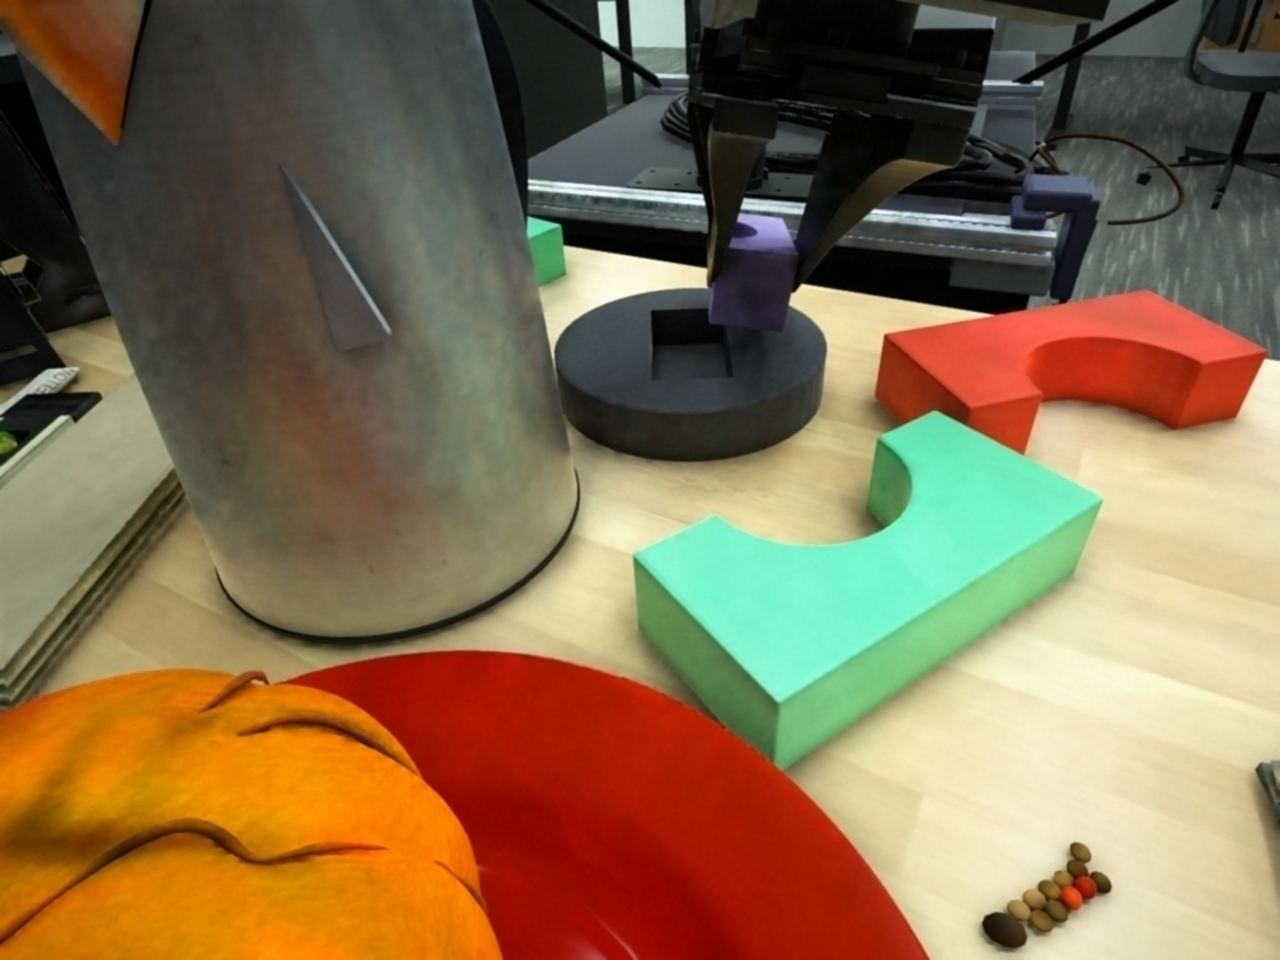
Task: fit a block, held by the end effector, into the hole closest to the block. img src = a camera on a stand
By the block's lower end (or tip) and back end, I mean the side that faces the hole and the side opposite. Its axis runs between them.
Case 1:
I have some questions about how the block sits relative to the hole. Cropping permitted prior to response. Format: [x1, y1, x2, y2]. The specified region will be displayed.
[560, 170, 910, 520]
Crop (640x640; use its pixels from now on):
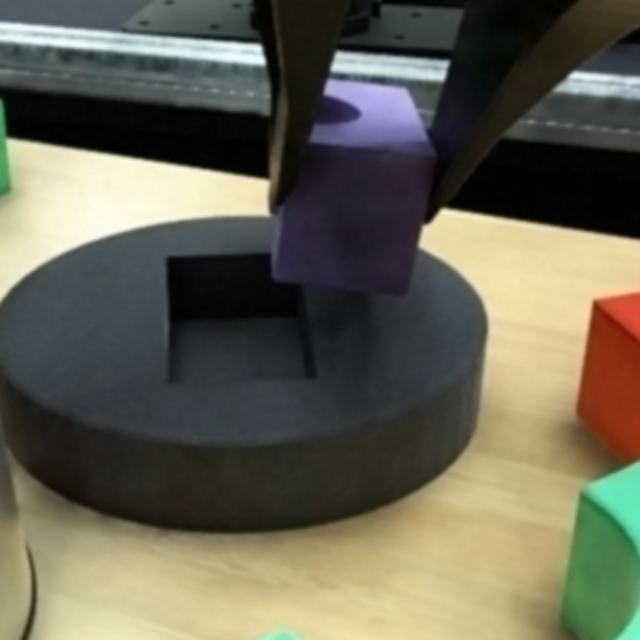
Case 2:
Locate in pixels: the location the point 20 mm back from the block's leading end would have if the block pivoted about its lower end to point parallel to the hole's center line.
[334, 176]
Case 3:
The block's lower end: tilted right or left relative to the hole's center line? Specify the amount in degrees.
8 degrees left
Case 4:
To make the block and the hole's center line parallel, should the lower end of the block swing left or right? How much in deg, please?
8 degrees right
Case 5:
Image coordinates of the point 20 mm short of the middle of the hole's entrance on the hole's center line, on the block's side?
[234, 247]
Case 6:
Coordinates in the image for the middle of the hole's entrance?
[235, 312]
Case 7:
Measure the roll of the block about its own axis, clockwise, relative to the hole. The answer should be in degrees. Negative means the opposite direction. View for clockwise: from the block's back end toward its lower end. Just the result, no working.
2
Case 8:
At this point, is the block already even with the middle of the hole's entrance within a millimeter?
no
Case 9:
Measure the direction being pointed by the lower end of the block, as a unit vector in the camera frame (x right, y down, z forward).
[-0.10, 0.85, 0.52]
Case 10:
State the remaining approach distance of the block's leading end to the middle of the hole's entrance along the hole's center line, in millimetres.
14.6 mm
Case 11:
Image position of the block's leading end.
[332, 243]
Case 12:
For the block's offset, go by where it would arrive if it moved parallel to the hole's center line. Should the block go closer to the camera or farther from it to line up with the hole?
Closer
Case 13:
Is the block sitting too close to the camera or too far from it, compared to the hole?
Too far
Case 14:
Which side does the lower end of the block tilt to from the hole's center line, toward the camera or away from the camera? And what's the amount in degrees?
6 degrees toward
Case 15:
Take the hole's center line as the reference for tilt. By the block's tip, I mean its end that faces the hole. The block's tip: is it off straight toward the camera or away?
Toward, by 6°.
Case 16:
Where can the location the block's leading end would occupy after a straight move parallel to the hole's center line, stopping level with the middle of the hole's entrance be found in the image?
[330, 290]
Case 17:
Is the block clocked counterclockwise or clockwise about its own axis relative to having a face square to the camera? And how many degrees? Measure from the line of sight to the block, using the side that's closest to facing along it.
7 degrees counterclockwise
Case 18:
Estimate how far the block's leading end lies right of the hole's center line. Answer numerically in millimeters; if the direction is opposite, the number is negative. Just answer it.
27.3
